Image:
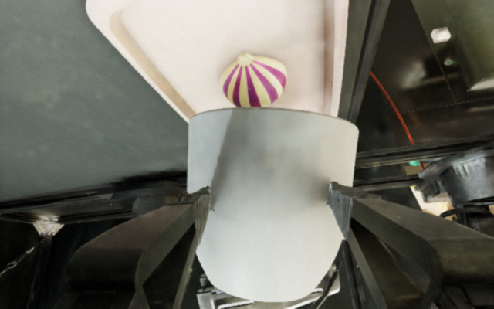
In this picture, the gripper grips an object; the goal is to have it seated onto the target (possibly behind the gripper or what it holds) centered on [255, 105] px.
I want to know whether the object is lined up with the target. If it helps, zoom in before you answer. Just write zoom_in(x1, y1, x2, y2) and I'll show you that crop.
zoom_in(150, 0, 380, 230)
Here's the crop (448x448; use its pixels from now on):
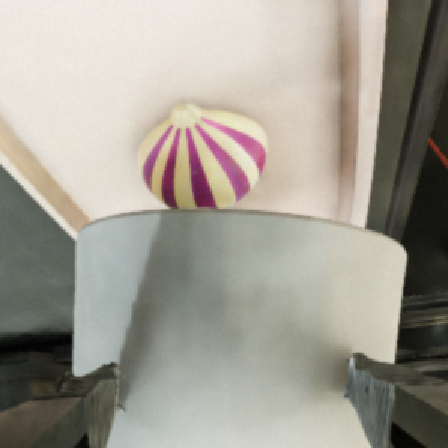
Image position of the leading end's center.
(236, 251)
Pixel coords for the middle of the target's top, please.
(206, 205)
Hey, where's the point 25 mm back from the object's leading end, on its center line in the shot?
(232, 314)
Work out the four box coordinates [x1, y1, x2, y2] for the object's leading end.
[78, 203, 406, 278]
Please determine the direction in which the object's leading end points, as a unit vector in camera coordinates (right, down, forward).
[0.08, -0.99, 0.12]
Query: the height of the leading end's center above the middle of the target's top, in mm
23.1
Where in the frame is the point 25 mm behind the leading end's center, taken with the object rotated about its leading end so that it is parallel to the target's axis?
(243, 310)
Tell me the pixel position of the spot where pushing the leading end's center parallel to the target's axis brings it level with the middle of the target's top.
(231, 202)
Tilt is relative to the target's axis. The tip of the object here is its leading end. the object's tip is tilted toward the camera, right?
yes
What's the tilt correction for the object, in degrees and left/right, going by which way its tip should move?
9.5° left
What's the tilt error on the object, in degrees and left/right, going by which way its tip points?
9.5° right
